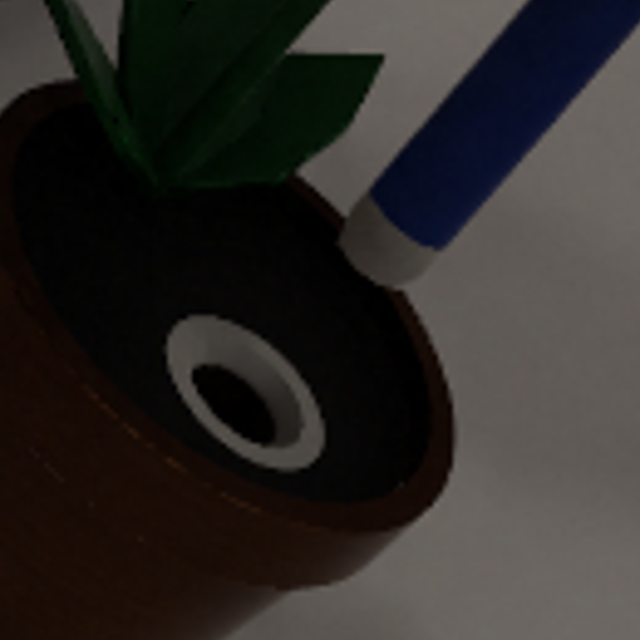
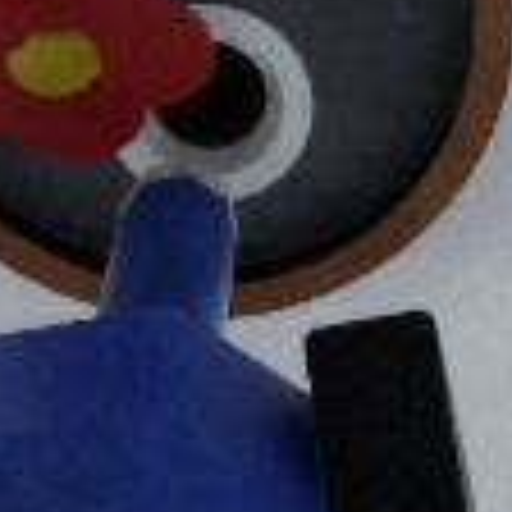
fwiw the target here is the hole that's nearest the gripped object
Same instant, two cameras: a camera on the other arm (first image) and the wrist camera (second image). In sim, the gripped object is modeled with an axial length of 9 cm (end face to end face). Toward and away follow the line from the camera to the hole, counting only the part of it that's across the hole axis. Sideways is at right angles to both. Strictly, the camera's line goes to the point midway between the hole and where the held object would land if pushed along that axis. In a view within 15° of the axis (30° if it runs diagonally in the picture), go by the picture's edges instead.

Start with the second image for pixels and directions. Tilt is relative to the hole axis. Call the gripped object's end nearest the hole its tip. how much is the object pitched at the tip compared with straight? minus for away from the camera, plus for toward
-7°

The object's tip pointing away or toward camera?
away
